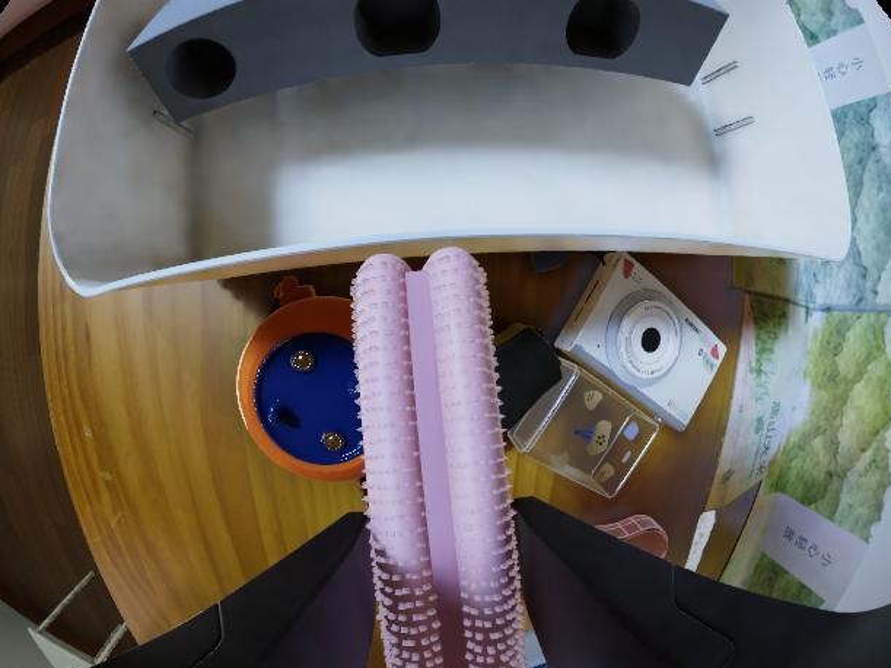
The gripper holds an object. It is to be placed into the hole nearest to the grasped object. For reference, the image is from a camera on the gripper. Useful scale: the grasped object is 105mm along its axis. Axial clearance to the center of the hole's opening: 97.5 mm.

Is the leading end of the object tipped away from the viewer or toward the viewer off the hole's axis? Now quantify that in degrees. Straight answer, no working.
Toward, 1 degree
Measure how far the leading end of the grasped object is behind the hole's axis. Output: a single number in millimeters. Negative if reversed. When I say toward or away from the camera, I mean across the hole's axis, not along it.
+4
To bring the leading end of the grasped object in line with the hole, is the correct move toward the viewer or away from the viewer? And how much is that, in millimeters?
Toward, 4 mm
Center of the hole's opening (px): (397, 22)
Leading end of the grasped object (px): (417, 264)
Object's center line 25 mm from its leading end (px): (428, 390)
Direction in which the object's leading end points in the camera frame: [-0.10, -0.96, 0.24]
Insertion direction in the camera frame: [-0.10, -0.96, 0.26]
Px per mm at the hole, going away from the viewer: 2.3
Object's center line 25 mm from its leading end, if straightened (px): (429, 389)
